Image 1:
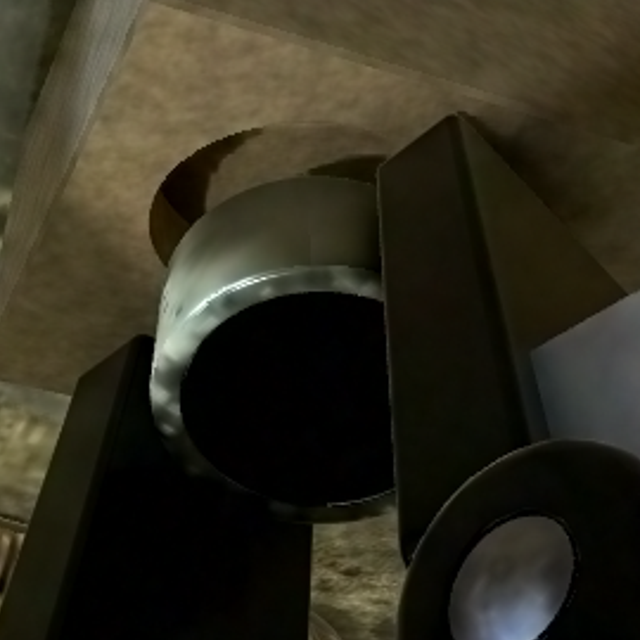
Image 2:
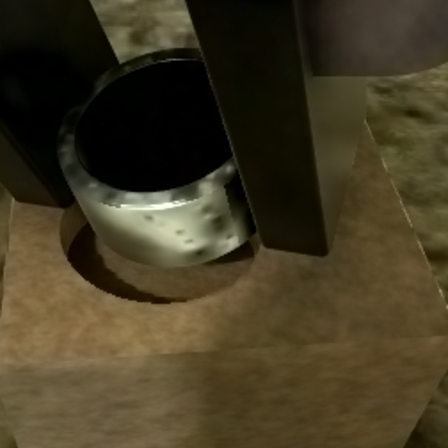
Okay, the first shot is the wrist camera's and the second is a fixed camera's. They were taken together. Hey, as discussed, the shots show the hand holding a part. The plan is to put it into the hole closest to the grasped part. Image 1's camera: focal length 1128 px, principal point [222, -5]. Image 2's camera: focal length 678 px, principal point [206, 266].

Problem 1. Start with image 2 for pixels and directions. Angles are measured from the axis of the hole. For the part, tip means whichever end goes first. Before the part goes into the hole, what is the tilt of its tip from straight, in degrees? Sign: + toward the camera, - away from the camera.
-8°

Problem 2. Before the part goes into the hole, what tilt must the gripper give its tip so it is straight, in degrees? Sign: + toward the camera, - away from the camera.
+8°

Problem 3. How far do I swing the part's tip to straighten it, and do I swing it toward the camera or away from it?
8°, toward the camera

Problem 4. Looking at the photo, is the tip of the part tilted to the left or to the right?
To the right.

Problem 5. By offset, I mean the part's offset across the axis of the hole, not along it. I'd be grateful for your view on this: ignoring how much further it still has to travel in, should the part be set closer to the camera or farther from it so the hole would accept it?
closer

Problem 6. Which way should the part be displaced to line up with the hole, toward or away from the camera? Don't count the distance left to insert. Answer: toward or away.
toward

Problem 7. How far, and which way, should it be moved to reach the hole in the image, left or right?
2.6 mm left
